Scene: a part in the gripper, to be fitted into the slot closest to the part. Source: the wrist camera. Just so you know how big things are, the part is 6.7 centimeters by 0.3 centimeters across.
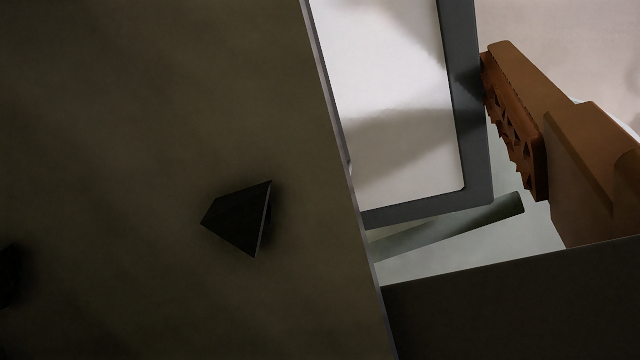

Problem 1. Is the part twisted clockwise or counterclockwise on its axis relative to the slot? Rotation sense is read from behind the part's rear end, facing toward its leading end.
Counterclockwise

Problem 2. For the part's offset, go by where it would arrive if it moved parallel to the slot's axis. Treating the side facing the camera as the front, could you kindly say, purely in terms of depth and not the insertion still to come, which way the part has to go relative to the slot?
Toward the back

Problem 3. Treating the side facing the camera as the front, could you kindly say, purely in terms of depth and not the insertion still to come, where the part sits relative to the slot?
In front of it

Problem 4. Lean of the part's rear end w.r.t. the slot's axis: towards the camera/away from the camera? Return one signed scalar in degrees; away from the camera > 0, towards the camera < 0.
-12

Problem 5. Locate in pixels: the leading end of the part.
(361, 227)

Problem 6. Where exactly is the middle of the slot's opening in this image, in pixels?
(388, 246)

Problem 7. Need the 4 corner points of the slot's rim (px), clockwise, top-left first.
(279, 274), (518, 189), (525, 212), (275, 296)

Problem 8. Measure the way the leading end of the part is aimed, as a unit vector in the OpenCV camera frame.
[0.28, 0.68, 0.68]

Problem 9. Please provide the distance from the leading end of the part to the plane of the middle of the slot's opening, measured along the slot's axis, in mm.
11

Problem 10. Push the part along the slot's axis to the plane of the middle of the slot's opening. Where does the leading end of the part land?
(381, 255)

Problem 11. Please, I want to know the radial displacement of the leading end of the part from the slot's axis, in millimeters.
3
